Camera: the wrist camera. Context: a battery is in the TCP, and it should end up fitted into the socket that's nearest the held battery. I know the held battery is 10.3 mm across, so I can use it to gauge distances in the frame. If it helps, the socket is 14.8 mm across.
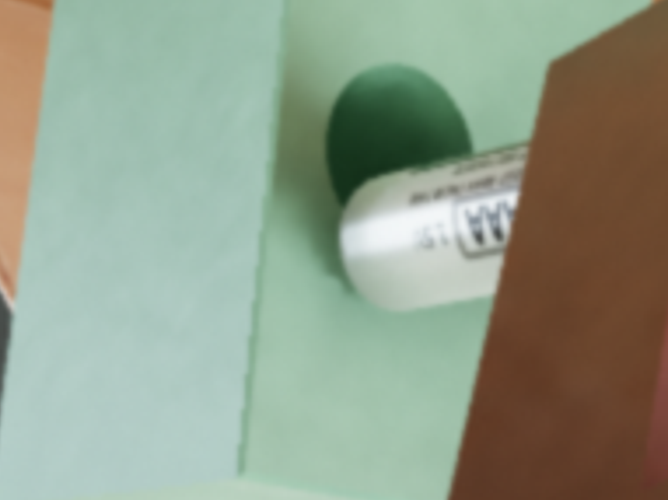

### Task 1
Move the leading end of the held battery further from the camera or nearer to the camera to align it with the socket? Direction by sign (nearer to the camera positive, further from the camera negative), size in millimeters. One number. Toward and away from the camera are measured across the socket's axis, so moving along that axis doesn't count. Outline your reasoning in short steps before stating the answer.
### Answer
Leading end at [389, 244], socket at [401, 157]
Gap along the axis ≈ 1.3 mm
Pushed straight in, it lands at [378, 246]
Its miss has a component of 41.8 px nearer to the camera
Scale that way ≈ 10.02 px/mm
Offset = 41.8 / 10.02 = 4.2 mm
So: -4.2
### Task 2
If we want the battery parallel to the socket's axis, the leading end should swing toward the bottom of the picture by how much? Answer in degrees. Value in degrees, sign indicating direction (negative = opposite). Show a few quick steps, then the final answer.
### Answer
Leading end at [389, 244]
10 mm back along its center line: [474, 225]
If it were straight, that would be at [473, 225]
The difference has a component of 0.1 px toward the top of the picture
At about 13.72 px/mm, that's 0.1 / 13.72 = 0.0 mm
Its tail end leans asin(0.0 / 10) = 0° that way
So: 0
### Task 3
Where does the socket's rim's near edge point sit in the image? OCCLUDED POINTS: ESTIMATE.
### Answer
[328, 173]
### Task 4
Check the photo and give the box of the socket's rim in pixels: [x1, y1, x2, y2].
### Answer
[325, 64, 474, 252]
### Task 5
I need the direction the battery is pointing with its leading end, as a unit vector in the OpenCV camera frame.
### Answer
[-0.66, 0.24, 0.71]
